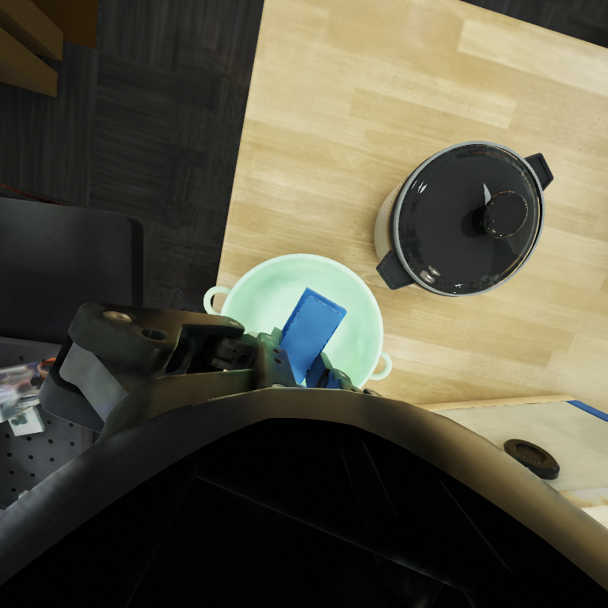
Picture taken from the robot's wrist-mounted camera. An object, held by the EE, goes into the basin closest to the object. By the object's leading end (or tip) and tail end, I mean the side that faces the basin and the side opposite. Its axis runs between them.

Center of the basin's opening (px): (300, 338)
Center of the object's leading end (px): (293, 351)
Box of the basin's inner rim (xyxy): [221, 258, 378, 409]
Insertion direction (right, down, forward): [-0.02, -0.16, 0.99]
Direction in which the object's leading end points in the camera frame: [0.02, -0.21, 0.98]
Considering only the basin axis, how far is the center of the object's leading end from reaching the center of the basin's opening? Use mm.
Unclear from this far: probably 21 to 42 mm. A closer look would settle it.
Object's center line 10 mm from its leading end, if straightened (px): (292, 356)
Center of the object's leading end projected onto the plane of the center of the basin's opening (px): (294, 336)
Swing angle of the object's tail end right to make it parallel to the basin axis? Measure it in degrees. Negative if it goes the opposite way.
2
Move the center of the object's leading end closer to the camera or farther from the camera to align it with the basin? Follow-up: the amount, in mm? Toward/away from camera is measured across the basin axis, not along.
Farther, 1.9 mm
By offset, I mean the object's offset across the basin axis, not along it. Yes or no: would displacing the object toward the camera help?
No
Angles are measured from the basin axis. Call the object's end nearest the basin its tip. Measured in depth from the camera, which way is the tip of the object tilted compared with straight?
Toward the camera
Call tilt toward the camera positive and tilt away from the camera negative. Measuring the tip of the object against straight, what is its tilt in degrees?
+3°
